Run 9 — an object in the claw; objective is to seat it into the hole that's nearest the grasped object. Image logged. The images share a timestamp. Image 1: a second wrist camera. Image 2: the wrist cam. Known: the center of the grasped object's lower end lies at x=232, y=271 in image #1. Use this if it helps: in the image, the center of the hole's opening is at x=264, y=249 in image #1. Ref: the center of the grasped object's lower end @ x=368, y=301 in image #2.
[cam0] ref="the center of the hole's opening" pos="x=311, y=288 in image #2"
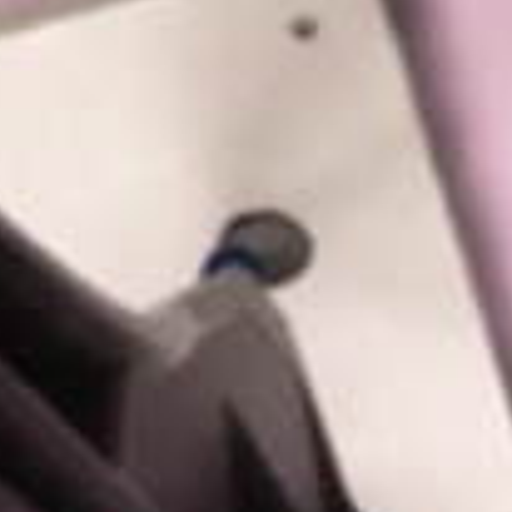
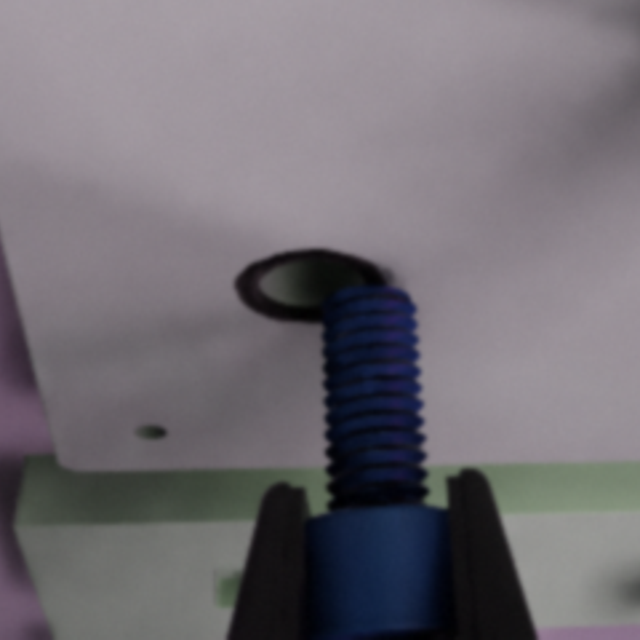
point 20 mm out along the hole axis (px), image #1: x=257, y=345
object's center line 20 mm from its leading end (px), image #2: x=382, y=564
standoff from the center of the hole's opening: 1.8 mm
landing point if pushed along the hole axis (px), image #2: x=367, y=282
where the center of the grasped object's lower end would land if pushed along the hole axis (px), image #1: x=233, y=263
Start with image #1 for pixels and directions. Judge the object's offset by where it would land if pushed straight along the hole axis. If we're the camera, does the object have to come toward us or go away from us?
toward us
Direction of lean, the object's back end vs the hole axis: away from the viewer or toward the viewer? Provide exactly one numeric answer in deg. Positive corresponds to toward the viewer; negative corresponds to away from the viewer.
+8
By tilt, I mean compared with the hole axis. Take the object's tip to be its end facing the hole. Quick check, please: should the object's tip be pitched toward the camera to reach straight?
Yes
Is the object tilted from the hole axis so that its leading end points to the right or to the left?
right
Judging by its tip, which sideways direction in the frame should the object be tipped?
Left
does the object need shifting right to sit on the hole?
yes
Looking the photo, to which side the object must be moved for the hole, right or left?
Right
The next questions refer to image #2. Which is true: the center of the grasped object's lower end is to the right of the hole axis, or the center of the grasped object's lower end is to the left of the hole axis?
right
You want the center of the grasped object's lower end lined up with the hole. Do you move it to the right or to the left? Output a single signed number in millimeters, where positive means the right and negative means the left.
-4.8
